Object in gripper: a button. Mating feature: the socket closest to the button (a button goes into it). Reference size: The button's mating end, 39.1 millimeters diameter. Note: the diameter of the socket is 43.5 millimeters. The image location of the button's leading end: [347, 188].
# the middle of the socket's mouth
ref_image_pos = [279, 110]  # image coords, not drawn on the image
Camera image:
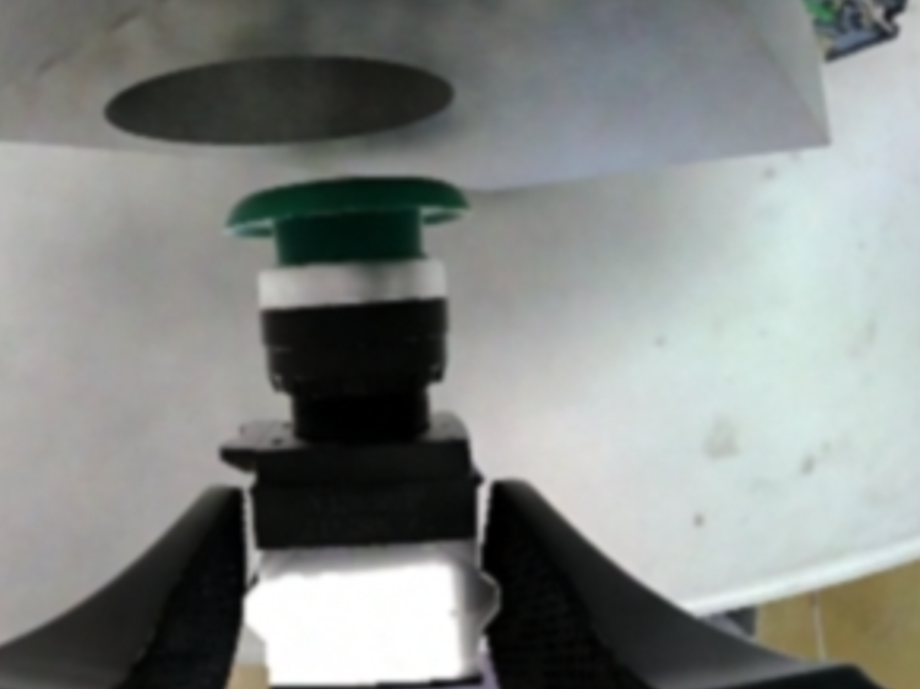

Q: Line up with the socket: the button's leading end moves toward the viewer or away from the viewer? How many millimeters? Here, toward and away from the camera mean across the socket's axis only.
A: 25 mm toward

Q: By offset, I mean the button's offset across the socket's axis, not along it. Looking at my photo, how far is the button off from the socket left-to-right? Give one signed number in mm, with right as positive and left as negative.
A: +9 mm

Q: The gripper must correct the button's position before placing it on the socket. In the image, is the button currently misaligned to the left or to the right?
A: To the right

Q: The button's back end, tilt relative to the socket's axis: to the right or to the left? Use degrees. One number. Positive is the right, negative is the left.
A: 0

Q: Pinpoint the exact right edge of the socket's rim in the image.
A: [452, 101]

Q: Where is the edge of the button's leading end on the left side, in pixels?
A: [237, 194]

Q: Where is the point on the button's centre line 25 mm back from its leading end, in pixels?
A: [356, 348]

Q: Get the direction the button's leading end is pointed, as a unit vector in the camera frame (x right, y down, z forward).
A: [-0.06, -1.00, 0.03]

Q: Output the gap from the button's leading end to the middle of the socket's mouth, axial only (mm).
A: 7

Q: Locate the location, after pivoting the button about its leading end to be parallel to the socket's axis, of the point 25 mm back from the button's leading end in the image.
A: [357, 347]

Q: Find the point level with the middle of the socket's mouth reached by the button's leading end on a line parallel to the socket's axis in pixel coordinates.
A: [344, 144]
